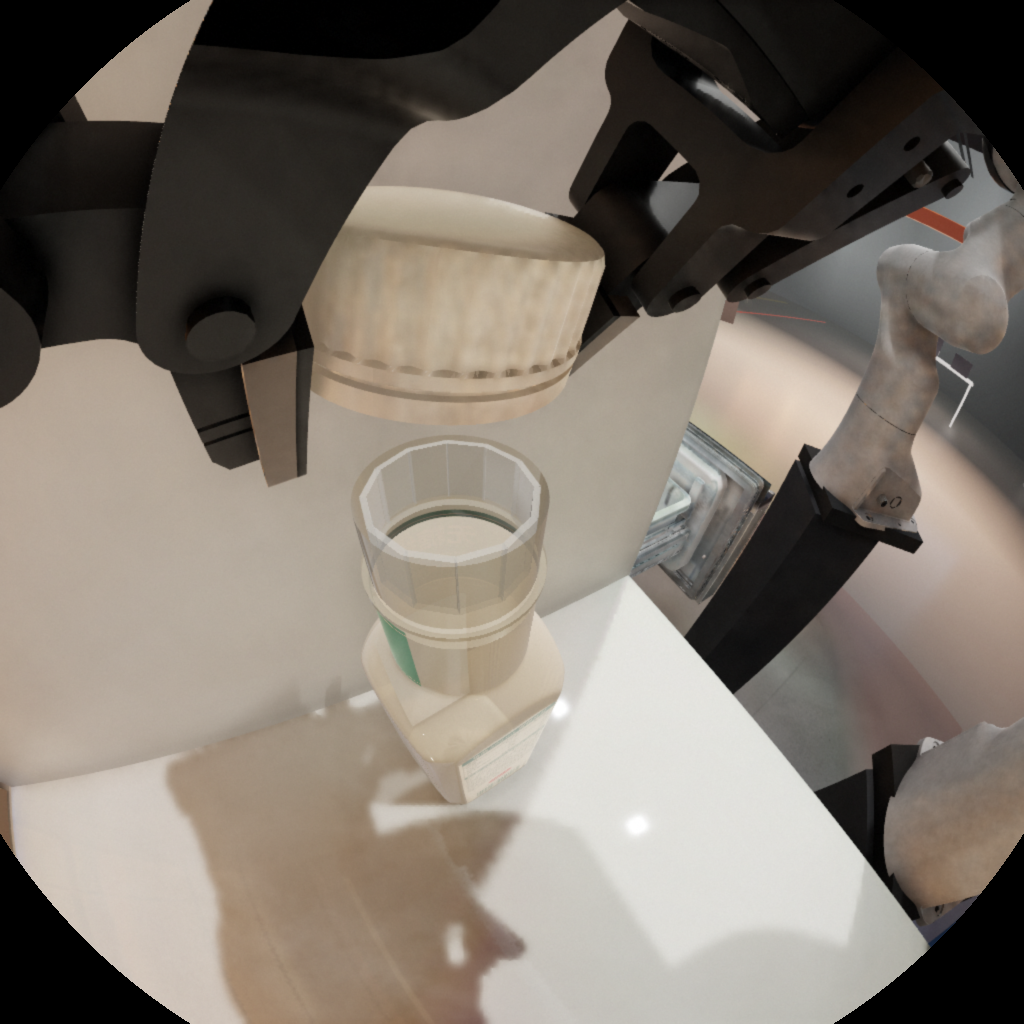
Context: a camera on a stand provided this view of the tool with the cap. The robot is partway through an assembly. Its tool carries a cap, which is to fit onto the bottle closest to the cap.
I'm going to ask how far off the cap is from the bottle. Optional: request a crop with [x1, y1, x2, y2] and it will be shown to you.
[130, 130, 740, 740]
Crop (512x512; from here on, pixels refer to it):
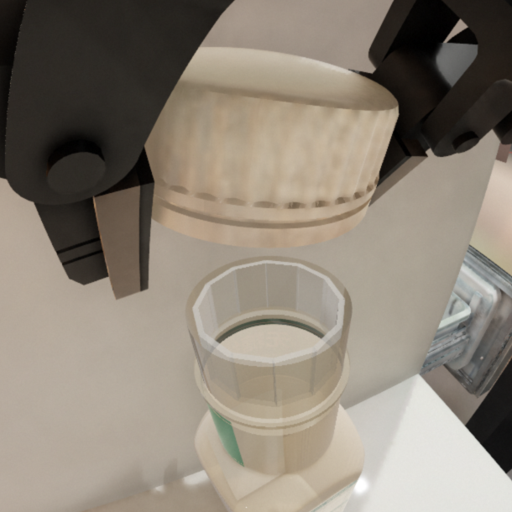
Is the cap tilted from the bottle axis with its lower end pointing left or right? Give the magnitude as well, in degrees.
Left, 9°
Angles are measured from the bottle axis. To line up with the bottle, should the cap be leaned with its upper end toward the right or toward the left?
Its upper end should be leaned toward the left.
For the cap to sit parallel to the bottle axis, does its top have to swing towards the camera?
No
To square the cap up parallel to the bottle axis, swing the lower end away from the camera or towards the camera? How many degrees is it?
Towards, 8°
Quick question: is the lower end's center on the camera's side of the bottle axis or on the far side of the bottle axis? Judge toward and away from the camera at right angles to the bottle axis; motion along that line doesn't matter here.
Camera's side
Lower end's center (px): (251, 174)
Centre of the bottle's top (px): (268, 303)
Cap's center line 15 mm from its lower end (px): (264, 90)
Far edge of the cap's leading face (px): (254, 133)
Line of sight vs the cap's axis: 63°
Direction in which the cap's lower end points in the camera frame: [-0.23, 0.63, 0.74]
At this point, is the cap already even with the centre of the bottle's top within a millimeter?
No
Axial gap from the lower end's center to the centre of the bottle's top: 3.20 cm
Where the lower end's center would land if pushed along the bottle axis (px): (258, 313)
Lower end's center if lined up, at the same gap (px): (265, 167)
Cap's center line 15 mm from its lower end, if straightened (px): (250, 88)
